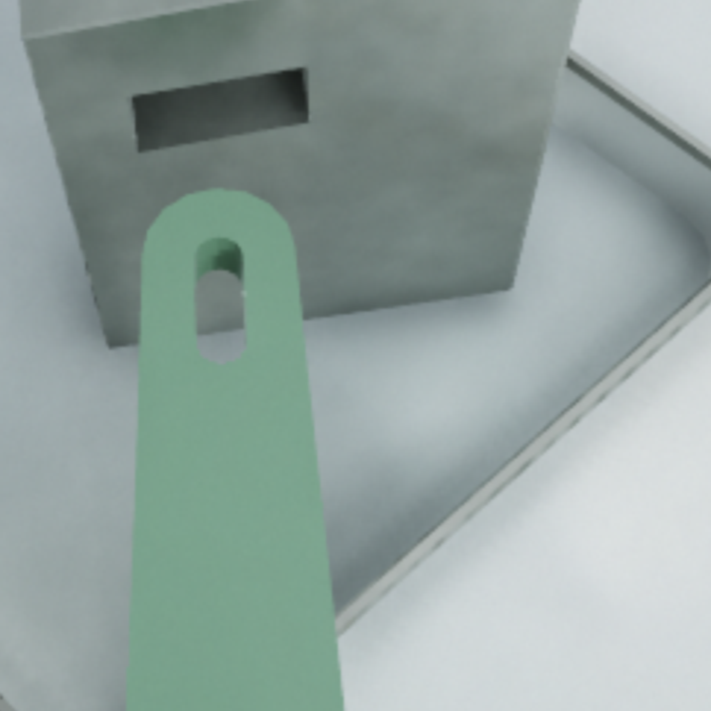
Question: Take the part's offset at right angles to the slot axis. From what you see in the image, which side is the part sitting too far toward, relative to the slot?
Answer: The left
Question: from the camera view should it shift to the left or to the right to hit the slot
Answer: to the right
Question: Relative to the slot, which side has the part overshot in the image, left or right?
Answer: Left
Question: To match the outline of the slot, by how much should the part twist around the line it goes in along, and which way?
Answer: Anticlockwise, 4.5°.
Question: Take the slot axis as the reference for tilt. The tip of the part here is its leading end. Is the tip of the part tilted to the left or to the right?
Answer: The tip is tilted to the right.
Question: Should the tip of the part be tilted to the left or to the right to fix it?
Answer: The tip should be tilted to the left.
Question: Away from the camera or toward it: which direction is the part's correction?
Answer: Toward the camera.
